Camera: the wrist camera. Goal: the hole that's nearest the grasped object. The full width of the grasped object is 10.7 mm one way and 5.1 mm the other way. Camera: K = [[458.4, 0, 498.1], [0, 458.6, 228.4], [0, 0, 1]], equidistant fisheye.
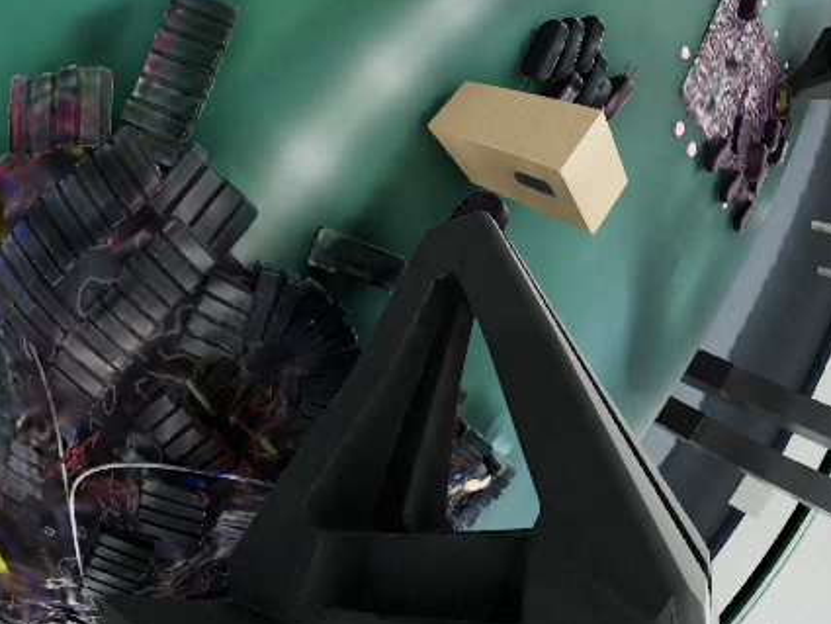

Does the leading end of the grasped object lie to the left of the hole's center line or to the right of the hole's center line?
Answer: left
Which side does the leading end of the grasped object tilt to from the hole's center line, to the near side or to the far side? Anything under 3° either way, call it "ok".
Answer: ok
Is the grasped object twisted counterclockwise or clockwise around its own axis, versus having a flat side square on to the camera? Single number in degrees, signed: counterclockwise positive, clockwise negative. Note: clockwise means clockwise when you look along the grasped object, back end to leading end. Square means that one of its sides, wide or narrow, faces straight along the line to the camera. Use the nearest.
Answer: 34
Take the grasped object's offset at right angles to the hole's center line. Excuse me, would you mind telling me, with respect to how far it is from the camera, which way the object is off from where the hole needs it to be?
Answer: Too near the camera
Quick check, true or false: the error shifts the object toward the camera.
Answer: True
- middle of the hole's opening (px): (532, 182)
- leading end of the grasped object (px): (495, 197)
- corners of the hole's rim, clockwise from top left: (509, 168), (547, 182), (556, 197), (519, 183)
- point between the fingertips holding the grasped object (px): (466, 230)
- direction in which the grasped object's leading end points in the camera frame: [0.58, -0.79, 0.21]
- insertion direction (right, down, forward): [0.58, -0.79, 0.21]
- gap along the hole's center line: 8.6 mm
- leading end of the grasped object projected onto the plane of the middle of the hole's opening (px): (518, 167)
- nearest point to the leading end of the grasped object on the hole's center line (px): (510, 212)
